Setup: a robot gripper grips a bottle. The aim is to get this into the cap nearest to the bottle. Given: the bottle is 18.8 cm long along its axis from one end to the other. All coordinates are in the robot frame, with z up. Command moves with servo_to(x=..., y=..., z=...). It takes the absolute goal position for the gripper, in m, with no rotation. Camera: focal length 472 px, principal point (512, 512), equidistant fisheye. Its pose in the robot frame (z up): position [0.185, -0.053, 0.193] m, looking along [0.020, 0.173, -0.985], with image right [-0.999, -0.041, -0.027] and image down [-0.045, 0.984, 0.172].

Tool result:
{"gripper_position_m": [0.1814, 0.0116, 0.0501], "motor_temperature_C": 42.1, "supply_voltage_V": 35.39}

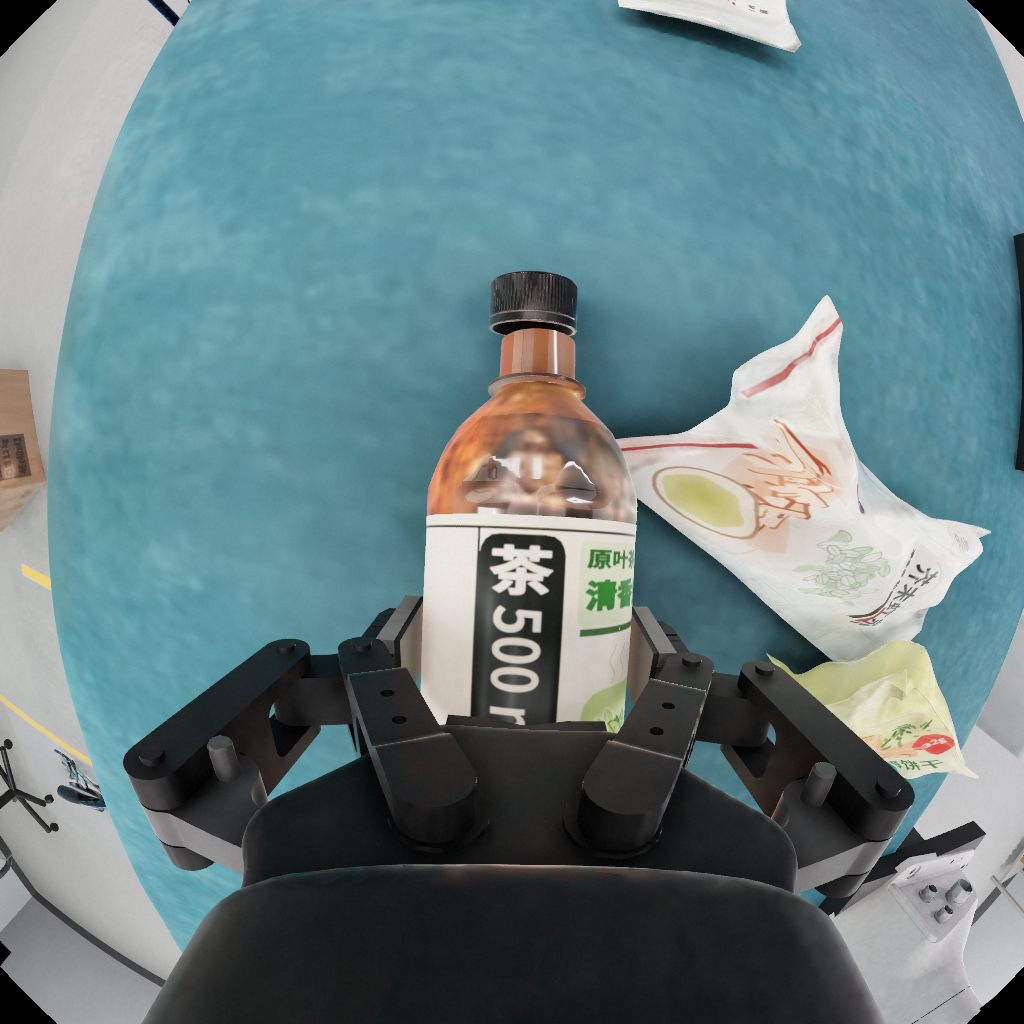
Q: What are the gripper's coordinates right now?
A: [0.1814, 0.0116, 0.0501]
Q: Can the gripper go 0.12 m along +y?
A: servo_to(x=0.1814, y=0.1316, z=0.0501)
